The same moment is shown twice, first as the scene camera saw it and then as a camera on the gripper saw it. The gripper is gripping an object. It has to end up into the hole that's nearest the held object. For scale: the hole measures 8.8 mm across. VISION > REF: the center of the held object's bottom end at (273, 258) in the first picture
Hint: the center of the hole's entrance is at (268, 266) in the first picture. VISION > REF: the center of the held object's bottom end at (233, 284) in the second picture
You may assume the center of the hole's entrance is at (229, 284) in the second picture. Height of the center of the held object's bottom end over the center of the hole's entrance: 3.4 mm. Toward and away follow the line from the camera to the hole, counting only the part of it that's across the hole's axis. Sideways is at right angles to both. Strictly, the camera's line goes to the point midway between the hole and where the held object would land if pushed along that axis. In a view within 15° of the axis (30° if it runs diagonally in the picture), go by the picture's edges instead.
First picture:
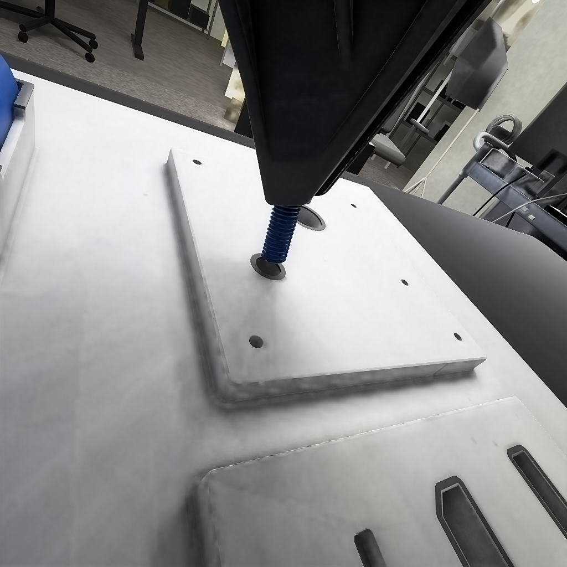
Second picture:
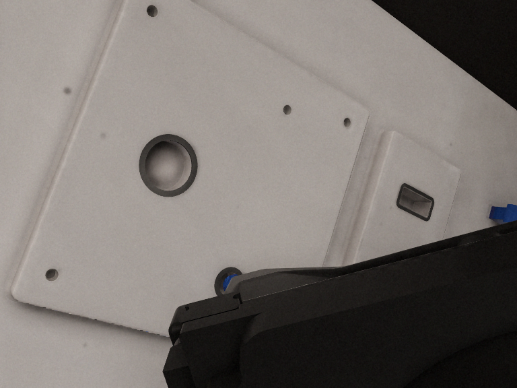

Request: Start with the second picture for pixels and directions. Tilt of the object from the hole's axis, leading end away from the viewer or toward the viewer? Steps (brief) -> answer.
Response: Leading end at (233, 284)
10 mm back along its center line: (241, 291)
If it were straight, that would be at (247, 290)
The difference has a component of 5.4 px toward the viewer
At about 2.44 px/mm, that's 5.4 / 2.44 = 2.2 mm
Its back end leans asin(2.2 / 10) = 13° that way, so its leading end points away from the viewer
Final answer: away

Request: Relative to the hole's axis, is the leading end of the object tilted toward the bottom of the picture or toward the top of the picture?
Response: up

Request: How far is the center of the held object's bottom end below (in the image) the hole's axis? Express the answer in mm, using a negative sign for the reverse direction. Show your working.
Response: Leading end at (233, 284), hole at (229, 284)
Gap along the axis ≈ 3.4 mm
Pushed straight in, it lands at (229, 283)
Its miss has a component of 0.8 px toward the top of the picture
Scale that way ≈ 2.77 px/mm
Offset = 0.8 / 2.77 = 0.3 mm
Final answer: -0.3

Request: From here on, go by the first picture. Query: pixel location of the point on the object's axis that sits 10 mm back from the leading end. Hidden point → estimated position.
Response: (281, 229)

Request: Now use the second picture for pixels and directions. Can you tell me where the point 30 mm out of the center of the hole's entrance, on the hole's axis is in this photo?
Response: (274, 301)

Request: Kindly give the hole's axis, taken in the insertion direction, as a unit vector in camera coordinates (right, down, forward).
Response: [-0.53, -0.05, 0.85]

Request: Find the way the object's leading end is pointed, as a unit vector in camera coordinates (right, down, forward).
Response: [-0.29, -0.07, 0.95]

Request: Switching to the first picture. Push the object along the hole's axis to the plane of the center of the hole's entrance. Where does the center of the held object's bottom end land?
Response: (269, 265)
